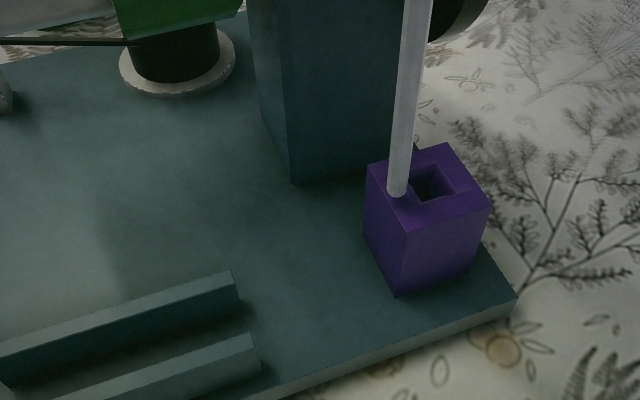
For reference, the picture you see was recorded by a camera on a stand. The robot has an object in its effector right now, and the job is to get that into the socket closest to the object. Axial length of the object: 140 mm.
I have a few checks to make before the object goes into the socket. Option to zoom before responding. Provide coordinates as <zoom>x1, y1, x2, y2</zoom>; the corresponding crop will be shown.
<zoom>290, 80, 500, 290</zoom>
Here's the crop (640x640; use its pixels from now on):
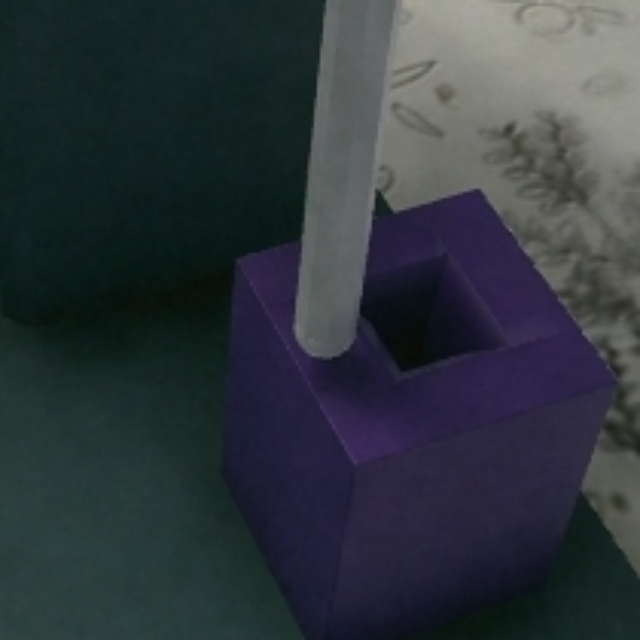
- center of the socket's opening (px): [421, 317]
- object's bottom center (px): [323, 347]
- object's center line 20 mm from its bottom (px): [342, 184]
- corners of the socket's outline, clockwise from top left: [338, 290], [447, 258], [506, 344], [393, 379]
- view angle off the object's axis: 40°
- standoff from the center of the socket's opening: 2.7 mm
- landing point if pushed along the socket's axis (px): [320, 366]
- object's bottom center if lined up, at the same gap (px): [425, 297]
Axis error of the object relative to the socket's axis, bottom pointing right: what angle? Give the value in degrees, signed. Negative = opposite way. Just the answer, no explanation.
1
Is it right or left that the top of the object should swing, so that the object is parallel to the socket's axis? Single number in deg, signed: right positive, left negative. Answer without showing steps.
1
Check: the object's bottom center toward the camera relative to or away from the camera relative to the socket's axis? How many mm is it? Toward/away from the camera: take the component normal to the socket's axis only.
toward, 7.7 mm
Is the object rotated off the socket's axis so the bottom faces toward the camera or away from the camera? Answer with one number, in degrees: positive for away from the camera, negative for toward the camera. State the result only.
0
